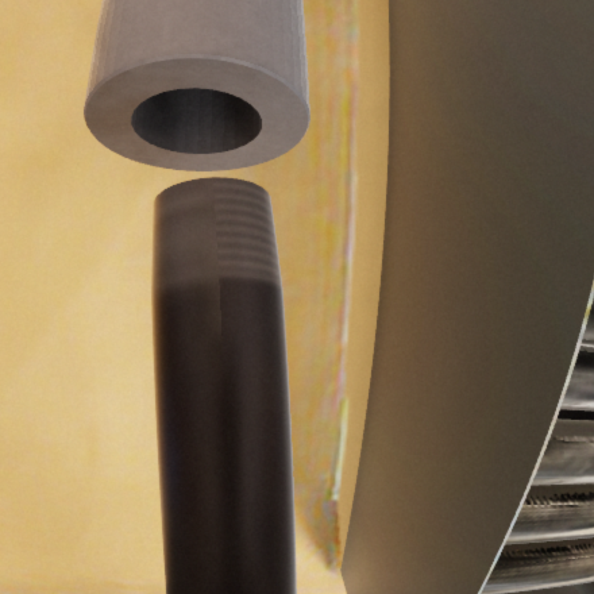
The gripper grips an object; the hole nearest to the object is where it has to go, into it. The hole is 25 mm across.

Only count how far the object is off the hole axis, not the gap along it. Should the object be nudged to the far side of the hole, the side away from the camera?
Yes
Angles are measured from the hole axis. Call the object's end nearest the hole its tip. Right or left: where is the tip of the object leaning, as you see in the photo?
left
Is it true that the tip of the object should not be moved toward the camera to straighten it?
No
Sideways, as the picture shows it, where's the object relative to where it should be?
Too far right
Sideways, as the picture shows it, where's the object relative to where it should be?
Too far right
